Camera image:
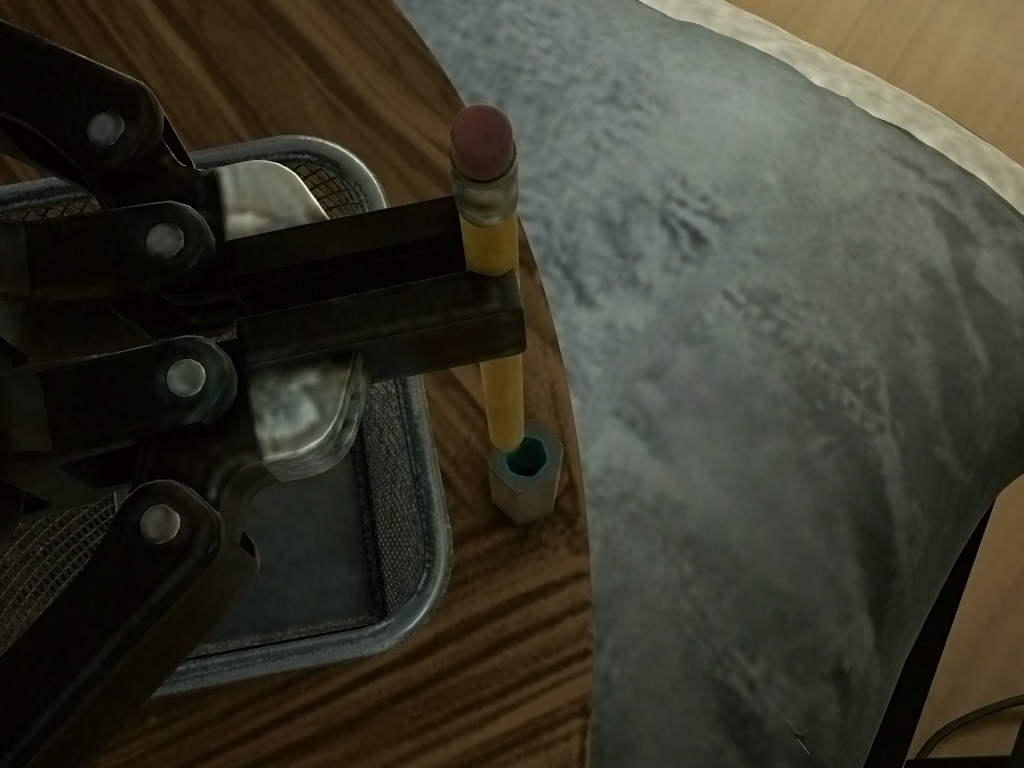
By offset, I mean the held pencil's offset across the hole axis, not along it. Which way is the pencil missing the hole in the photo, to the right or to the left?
It's missing it to the left.
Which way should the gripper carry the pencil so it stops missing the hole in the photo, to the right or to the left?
It should carry it to the right.
